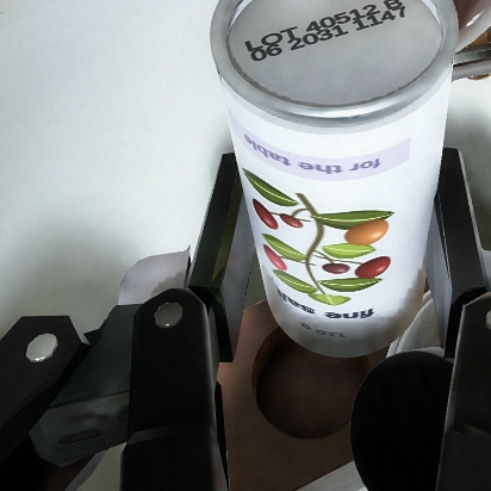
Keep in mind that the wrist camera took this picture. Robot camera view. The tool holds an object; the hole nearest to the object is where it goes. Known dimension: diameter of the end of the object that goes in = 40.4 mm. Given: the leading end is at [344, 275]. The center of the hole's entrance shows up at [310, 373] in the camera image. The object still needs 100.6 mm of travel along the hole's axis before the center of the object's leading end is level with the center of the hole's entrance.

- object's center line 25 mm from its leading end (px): [342, 224]
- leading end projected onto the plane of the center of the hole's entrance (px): [346, 411]

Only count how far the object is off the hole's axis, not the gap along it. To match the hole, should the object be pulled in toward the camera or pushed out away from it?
Pushed out

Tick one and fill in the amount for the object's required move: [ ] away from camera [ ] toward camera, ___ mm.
Away from camera, 14 mm

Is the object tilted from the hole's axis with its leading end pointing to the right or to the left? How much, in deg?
1 degree right

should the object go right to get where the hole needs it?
no

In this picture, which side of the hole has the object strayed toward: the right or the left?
It has strayed toward the right.

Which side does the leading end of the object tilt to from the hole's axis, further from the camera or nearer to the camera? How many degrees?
0 degrees
